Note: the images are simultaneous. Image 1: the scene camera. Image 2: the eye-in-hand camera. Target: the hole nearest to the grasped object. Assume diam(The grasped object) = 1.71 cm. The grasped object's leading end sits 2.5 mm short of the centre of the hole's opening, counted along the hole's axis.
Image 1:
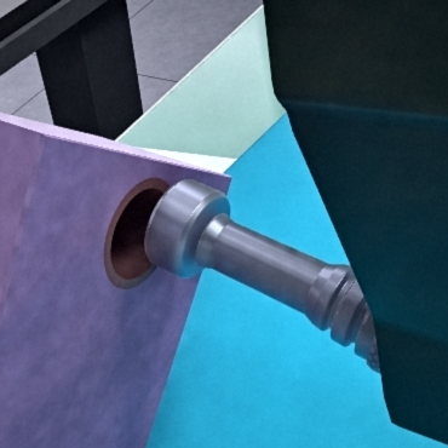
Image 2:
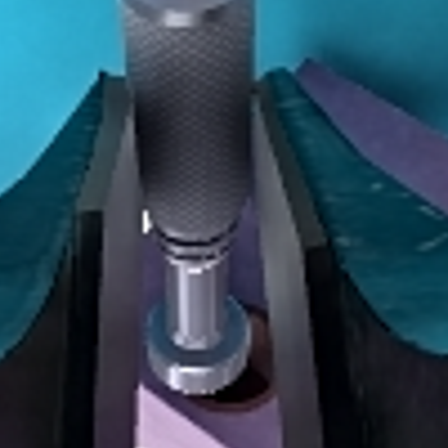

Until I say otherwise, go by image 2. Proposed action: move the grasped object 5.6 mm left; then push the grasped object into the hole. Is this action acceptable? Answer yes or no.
No. That move goes the wrong way. Tilt the grasped object's back end 7 degrees toward the camera, pivoting on its leading end. Shift the grasped object 5.6 mm right. Then guide it straight in.
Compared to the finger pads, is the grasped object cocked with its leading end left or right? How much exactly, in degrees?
0 degrees
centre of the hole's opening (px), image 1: (141, 234)
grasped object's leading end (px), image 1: (169, 220)
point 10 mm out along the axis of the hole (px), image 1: (184, 251)
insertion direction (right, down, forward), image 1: [-0.74, -0.38, 0.56]
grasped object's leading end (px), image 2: (198, 352)
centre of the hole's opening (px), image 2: (230, 356)
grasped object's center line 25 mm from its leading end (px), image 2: (195, 269)
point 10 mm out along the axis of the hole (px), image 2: (231, 332)
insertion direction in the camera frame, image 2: [0.06, 0.61, 0.79]
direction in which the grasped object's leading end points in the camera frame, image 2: [0.06, 0.70, 0.71]
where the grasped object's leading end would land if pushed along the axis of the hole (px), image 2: (198, 358)
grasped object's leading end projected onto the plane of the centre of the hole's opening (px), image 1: (159, 217)
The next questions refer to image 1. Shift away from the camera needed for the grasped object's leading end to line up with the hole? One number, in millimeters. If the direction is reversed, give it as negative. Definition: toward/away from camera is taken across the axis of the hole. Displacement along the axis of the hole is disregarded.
-3.7
